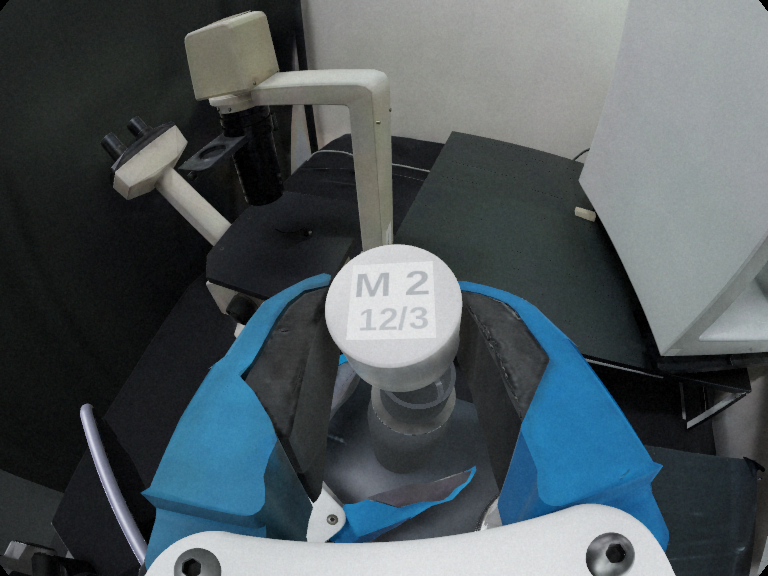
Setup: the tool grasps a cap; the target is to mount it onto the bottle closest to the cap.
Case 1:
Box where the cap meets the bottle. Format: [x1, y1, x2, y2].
[280, 220, 500, 440]
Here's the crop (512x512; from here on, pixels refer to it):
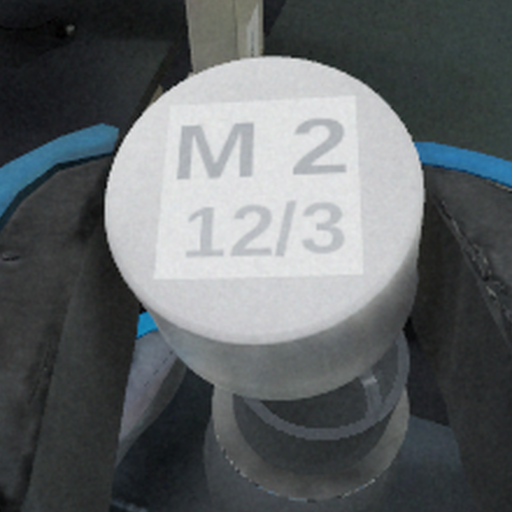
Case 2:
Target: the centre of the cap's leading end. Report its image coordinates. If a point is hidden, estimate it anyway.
(281, 266)
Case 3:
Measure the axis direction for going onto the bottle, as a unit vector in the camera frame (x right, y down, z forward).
[0.01, 0.64, 0.77]
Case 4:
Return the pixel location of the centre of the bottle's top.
(320, 355)
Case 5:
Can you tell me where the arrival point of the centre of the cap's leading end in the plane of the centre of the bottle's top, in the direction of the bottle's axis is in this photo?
(274, 365)
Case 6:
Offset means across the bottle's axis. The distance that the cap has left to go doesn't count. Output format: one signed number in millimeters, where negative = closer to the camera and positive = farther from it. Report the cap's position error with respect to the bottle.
-3.3
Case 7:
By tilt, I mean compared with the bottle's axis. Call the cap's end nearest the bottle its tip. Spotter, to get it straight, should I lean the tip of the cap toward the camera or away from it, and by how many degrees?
Toward the camera, 11°
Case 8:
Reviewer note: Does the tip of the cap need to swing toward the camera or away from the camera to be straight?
The tip needs to swing 11° toward the camera.
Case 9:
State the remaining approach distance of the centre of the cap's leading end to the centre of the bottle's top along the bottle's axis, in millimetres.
36.5 mm
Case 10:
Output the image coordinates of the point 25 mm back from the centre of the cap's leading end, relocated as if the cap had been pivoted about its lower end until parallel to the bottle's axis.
(288, 161)
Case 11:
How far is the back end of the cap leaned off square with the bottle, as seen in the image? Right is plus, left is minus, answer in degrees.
-6°
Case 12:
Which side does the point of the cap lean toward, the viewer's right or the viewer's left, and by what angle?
The viewer's right, 6°
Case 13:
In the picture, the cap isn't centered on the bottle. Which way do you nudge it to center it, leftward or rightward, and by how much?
Rightward, 8.6 mm
